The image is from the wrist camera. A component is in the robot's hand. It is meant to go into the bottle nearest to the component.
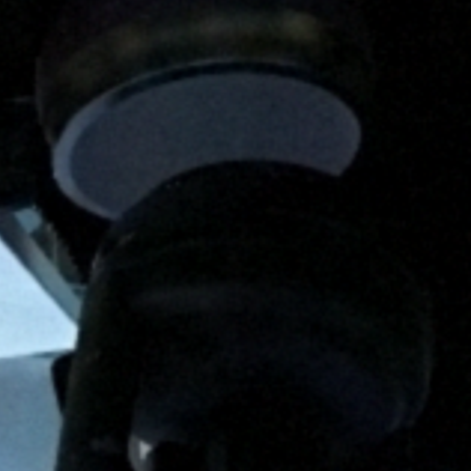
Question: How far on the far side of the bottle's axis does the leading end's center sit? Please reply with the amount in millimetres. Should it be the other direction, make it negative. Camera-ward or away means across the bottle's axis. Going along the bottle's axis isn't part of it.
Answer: 7.5

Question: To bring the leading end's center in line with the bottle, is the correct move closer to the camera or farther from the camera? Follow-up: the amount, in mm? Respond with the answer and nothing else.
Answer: 7.5 mm closer

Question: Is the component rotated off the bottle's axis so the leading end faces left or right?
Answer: Right

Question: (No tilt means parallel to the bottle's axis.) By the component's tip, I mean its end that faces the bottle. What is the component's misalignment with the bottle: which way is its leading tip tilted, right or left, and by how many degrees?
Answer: Right, 11 degrees

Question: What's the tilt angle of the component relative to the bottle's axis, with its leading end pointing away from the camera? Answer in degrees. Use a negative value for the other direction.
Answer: 21

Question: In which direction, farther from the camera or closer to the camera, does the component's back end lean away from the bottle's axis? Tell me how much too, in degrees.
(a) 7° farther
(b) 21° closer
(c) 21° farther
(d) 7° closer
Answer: b
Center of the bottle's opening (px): [215, 160]
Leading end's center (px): [263, 272]
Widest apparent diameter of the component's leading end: 294 px
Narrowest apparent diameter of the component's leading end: 193 px
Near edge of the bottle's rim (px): [199, 74]
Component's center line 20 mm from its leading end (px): [256, 342]
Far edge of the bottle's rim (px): [226, 220]
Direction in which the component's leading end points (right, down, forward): [0.10, -0.83, 0.55]
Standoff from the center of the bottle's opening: 27.6 mm
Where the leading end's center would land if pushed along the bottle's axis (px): [247, 170]
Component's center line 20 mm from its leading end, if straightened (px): [275, 354]
